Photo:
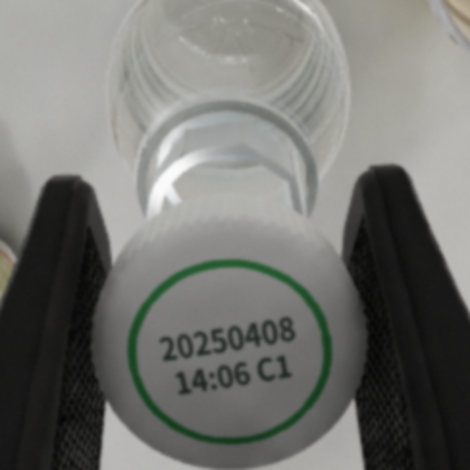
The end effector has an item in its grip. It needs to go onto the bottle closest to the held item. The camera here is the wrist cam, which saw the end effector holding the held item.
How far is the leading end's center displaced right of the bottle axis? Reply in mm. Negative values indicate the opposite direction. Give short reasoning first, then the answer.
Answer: Leading end at x=228, y=312, bottle at x=227, y=220
Gap along the axis ≈ 27.0 mm
Pushed straight on, it lands at x=227, y=217
Its miss has a component of 0.8 px right
Scale that way ≈ 6.37 px/mm
Offset = 0.8 / 6.37 = 0.1 mm
Answer: +0.1
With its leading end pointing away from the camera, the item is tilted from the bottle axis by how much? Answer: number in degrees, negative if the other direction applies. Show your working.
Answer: Leading end at x=228, y=312
10 mm back along its center line: x=229, y=342
If it were straight, that would be at x=229, y=360
The difference has a component of 16.8 px closer to the camera
At about 6.97 px/mm, that's 16.8 / 6.97 = 2.4 mm
Its tail end leans asin(2.4 / 10) = 14° that way, so its leading end points farther from the camera
Answer: +14
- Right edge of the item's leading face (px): x=351, y=310
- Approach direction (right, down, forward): [-0.02, -0.32, 0.95]
